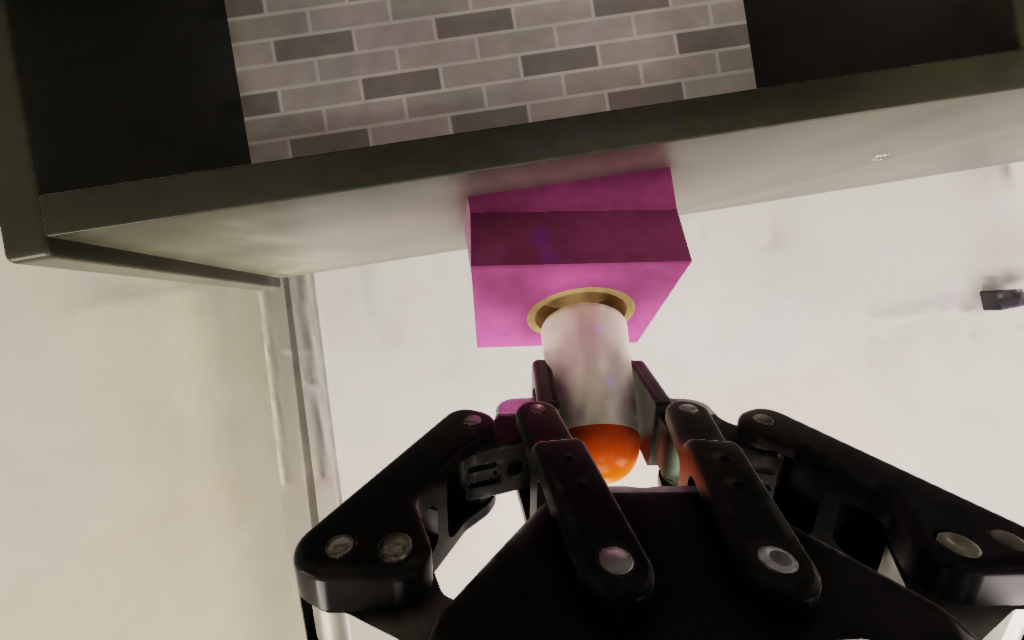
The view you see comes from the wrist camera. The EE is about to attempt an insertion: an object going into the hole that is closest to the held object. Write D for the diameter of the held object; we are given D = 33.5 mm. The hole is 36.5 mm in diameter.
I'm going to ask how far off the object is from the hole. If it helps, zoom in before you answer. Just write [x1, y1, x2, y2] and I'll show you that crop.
[380, 210, 690, 520]
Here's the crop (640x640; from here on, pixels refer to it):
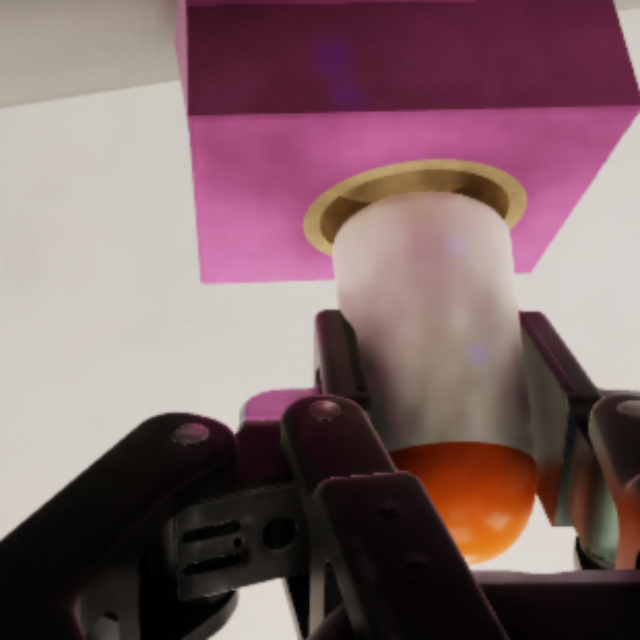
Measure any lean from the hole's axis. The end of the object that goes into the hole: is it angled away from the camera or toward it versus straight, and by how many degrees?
Away from the camera, 6°
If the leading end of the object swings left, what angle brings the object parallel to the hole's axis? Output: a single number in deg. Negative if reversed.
1
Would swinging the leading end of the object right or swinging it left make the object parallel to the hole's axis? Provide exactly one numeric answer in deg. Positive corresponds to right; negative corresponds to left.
-1
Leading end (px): x=418, y=236
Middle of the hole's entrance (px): x=413, y=218
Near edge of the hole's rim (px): x=406, y=171
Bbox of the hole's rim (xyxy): [320, 169, 509, 259]
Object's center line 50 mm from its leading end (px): x=448, y=494
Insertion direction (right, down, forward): [-0.05, -0.88, 0.46]
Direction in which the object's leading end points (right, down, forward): [-0.01, -0.83, 0.55]
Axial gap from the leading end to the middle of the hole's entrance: 3.8 mm
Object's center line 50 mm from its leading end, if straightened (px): x=456, y=502
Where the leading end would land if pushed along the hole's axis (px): x=416, y=218
